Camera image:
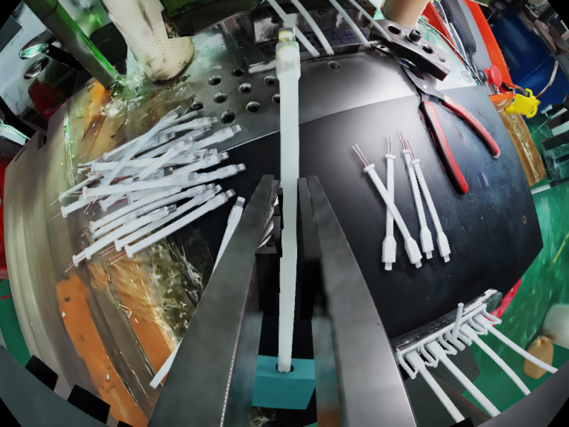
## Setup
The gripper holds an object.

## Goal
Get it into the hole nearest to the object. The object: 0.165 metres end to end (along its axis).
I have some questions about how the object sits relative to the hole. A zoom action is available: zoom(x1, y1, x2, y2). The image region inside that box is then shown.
zoom(240, 300, 340, 400)
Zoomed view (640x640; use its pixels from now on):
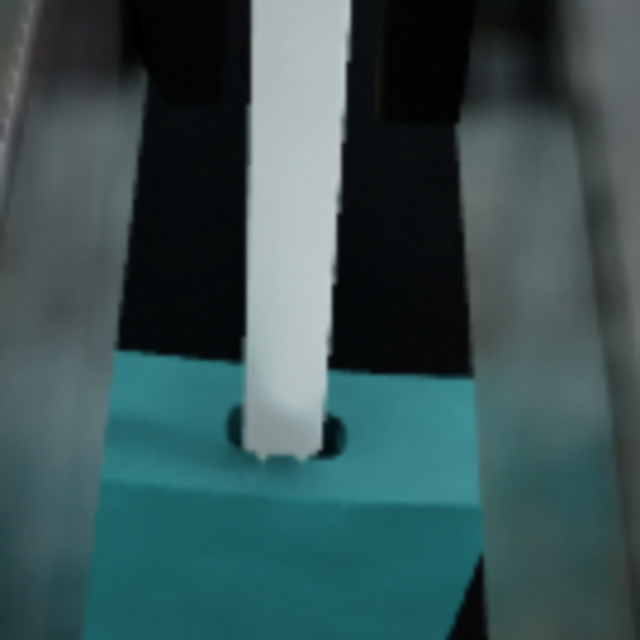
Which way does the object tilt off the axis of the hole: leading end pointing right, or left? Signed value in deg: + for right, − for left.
6.8
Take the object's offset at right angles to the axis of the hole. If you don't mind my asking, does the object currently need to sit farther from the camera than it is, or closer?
farther
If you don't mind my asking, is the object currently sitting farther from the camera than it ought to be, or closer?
closer
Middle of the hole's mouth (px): [286, 431]
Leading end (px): [281, 458]
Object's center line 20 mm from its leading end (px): [282, 311]
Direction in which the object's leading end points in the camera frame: [0.00, 0.97, 0.23]
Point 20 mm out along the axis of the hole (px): [316, 288]
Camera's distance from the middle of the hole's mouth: 14.3 cm
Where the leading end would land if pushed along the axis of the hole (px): [280, 463]
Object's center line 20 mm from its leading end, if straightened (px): [312, 315]
